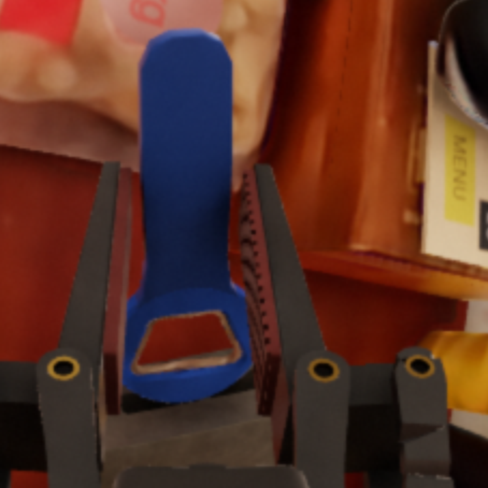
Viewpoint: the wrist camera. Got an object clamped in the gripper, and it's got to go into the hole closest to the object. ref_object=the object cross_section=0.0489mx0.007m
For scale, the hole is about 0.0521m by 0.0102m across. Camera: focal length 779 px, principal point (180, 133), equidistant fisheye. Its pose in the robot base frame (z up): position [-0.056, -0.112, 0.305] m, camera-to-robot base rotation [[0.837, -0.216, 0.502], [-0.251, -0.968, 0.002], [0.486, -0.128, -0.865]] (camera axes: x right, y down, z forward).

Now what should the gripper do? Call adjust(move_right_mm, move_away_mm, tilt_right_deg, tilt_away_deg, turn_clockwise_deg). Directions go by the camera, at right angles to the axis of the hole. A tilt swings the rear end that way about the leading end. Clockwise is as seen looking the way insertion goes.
adjust(2.6, 10.0, 1, 1, -6)
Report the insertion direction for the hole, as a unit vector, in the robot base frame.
[0.00, -0.88, -0.47]
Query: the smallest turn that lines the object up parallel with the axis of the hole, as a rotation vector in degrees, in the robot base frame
[0, 1, -1]
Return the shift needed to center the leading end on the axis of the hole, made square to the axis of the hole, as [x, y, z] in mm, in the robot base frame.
[7.8, 3.2, -6.0]
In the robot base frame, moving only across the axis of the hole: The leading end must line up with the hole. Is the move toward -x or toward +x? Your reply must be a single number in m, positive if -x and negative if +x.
-0.0078
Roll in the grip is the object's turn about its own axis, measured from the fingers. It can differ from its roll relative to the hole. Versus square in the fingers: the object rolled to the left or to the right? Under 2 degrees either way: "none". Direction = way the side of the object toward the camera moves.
Right
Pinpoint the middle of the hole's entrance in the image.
(193, 391)
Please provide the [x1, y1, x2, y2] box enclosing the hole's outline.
[117, 368, 268, 415]
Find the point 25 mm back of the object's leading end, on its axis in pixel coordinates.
(185, 340)
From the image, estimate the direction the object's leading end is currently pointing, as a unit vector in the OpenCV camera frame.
[0.00, 0.91, 0.42]
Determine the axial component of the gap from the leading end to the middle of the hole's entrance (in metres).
0.0068
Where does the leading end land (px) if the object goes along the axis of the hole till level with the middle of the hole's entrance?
(185, 411)
